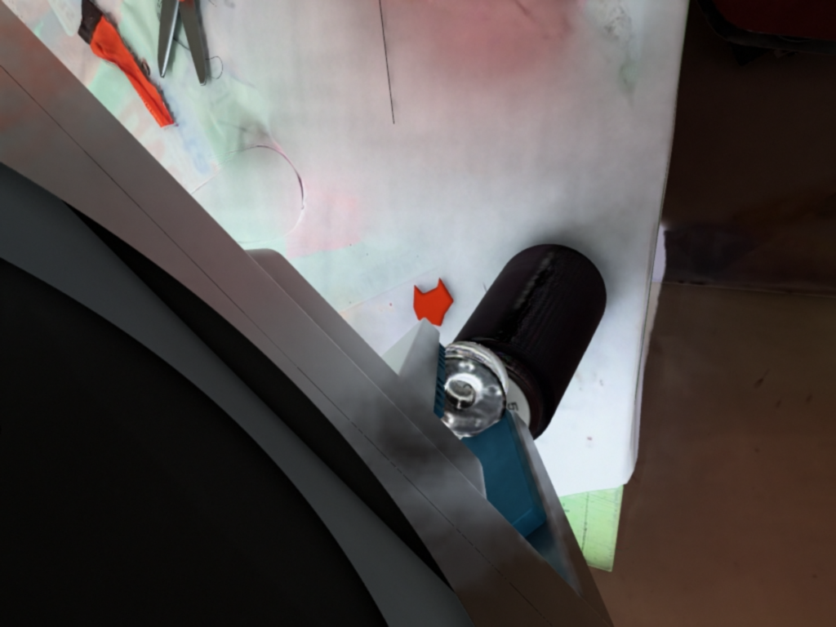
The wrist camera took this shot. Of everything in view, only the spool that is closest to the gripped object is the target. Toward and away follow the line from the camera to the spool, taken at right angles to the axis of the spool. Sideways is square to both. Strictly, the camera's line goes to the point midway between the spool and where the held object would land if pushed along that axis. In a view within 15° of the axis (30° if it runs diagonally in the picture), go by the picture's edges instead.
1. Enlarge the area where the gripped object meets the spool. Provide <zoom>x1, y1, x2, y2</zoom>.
<zoom>260, 140, 630, 510</zoom>
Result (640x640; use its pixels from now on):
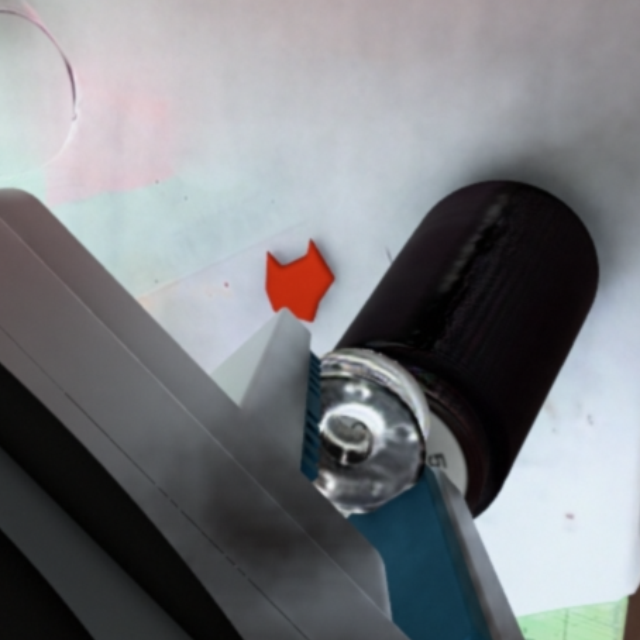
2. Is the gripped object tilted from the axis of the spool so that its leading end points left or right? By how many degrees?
left, 8 deg
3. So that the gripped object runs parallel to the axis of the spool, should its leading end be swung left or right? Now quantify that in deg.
right, 8 deg
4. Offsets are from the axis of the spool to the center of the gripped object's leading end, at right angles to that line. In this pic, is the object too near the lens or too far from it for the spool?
Too near
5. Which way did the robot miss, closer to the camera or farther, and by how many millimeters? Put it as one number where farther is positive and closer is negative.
-14 mm
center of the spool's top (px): (385,465)
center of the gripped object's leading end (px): (358,411)
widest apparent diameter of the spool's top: 194 px
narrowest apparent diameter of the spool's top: 156 px
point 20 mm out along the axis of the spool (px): (344,532)
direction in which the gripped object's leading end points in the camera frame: [0.28, -0.38, 0.88]
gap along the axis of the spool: 12 mm
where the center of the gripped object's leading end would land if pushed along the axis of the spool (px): (383,377)
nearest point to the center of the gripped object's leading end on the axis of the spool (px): (361,504)
